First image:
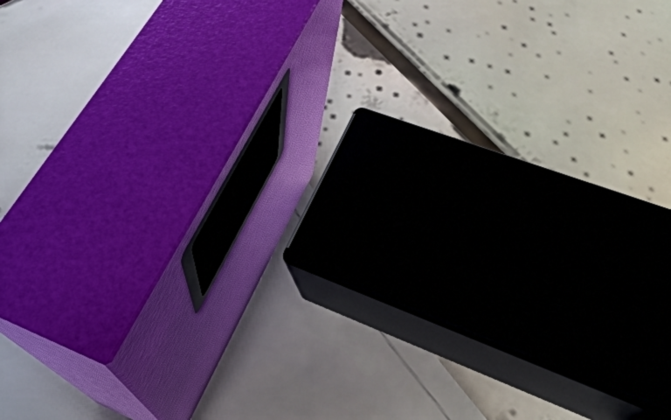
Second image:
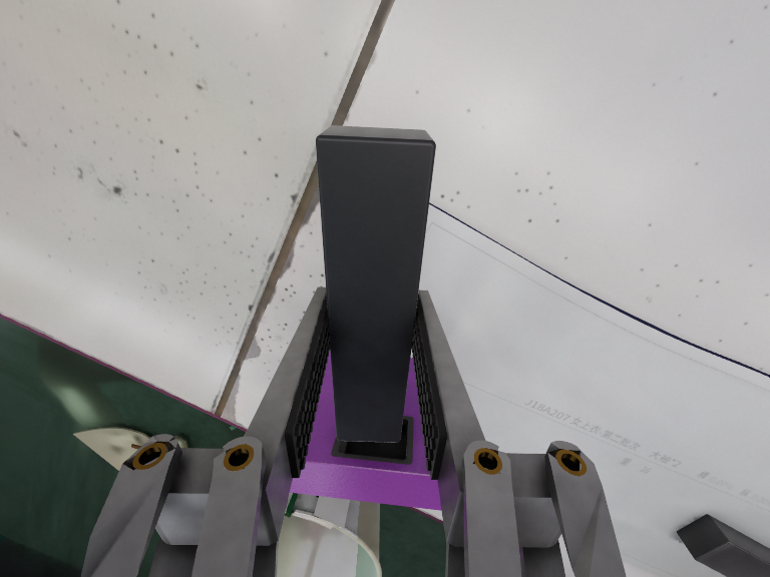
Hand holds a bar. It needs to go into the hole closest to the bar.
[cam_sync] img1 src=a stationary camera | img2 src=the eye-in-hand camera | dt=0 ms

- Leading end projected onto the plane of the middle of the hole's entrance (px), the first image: (245, 170)
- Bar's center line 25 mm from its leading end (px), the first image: (441, 247)
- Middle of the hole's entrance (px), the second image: (375, 435)
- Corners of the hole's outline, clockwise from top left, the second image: (348, 413), (408, 419), (406, 460), (337, 452)
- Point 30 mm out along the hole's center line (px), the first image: (369, 250)
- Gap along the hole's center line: 1.82 cm
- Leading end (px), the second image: (369, 421)

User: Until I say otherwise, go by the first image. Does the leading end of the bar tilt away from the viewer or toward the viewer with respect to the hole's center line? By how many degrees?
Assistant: 10° away

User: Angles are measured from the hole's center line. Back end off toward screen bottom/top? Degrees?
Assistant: Toward screen top, 2°

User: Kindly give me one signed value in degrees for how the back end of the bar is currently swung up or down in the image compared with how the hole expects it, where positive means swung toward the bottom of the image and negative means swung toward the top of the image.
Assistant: -2°
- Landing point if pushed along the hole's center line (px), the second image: (369, 444)
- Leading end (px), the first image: (326, 204)
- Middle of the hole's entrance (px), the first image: (241, 195)
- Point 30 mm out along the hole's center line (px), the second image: (375, 396)
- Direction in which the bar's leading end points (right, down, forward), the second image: [-0.04, 0.84, 0.55]

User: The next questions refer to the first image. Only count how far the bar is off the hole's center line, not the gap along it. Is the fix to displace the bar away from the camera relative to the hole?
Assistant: Yes

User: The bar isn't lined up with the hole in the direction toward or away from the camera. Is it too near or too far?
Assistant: Too near
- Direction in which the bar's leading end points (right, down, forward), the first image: [-0.91, -0.34, 0.24]

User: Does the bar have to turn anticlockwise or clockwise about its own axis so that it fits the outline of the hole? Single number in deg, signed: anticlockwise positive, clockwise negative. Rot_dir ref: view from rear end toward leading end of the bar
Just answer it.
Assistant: -6

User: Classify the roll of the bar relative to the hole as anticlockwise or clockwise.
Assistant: Anticlockwise

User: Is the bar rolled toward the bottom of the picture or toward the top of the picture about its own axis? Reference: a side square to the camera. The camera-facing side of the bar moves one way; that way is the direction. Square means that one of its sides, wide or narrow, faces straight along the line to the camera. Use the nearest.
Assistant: Up

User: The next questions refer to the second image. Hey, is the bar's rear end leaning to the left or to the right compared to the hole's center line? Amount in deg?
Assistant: 1° right
